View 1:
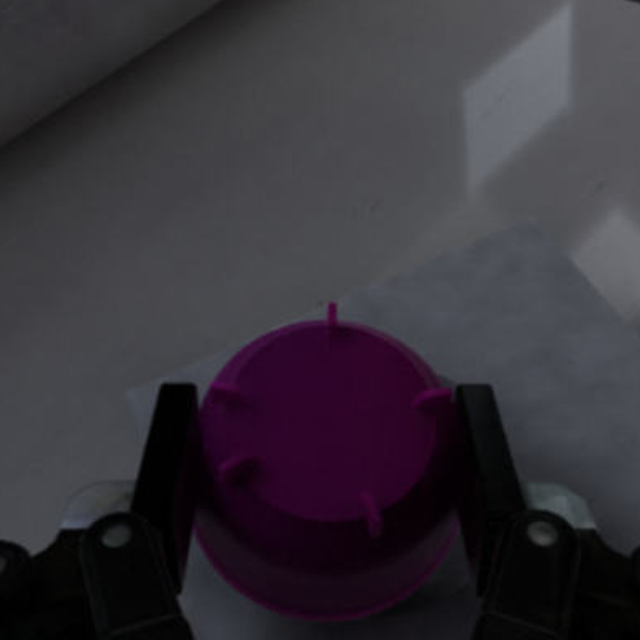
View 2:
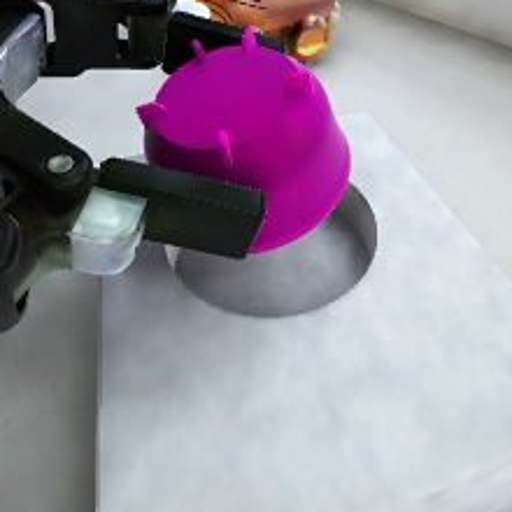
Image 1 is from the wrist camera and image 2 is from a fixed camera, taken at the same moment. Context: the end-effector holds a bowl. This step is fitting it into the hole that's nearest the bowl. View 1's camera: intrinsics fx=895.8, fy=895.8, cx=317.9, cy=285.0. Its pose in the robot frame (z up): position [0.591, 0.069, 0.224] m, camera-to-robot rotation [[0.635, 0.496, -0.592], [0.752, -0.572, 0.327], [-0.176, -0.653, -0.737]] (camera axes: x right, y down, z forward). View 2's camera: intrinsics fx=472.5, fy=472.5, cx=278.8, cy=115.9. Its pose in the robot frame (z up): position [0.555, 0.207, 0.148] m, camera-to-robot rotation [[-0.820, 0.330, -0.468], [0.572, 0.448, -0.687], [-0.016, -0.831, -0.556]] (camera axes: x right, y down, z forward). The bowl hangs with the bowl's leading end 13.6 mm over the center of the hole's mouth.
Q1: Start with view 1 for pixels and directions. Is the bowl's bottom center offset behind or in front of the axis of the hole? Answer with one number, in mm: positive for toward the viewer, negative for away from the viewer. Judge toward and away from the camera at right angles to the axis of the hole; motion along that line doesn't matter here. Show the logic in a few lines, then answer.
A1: View 1: bottom at [324, 477], hole at [376, 478]
View 2: bottom at [253, 167], hole at [271, 223]
Let g be the gap along the axis, d the offset away from view 1's camera, and s the offset to the right in view 1
s ≈ -10.9 mm
In view 1 it looks 2.9 mm out along the axis: 0.5 g + 0.87 d + 0.04 s = 2.9
In view 2 it looks 16.9 mm out along the axis: 0.69 g + 0.07 d - 0.72 s = 16.9
Solving: g = 13.5 mm, d = -3.9 mm
Answer: 3.9

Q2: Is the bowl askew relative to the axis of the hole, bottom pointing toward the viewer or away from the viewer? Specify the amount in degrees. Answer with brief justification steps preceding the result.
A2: Bottom at [324, 477]
30 mm back along its center line: [330, 420]
If it were straight, that would be at [297, 399]
The difference has a component of 26.5 px toward the viewer
At about 4.38 px/mm, that's 26.5 / 4.38 = 6.1 mm
Its top leans asin(6.1 / 30) = 12° that way, so its bottom points away from the viewer
Answer: 12 deg away

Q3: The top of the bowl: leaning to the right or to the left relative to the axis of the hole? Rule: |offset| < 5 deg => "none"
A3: Right
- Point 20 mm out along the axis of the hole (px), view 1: [364, 432]
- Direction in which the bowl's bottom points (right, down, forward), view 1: [-0.03, 0.54, 0.84]
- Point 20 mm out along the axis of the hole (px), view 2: [269, 172]
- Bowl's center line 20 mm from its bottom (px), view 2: [236, 122]
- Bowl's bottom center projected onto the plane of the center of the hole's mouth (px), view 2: [255, 199]
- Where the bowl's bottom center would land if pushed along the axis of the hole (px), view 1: [335, 507]

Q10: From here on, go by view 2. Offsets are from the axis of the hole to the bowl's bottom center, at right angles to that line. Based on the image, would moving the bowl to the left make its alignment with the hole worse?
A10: Yes

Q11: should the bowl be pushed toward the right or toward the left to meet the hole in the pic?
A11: toward the right

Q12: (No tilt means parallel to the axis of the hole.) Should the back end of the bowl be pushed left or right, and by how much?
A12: Right, 11°

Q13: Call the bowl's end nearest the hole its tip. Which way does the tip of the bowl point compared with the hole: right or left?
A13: Right
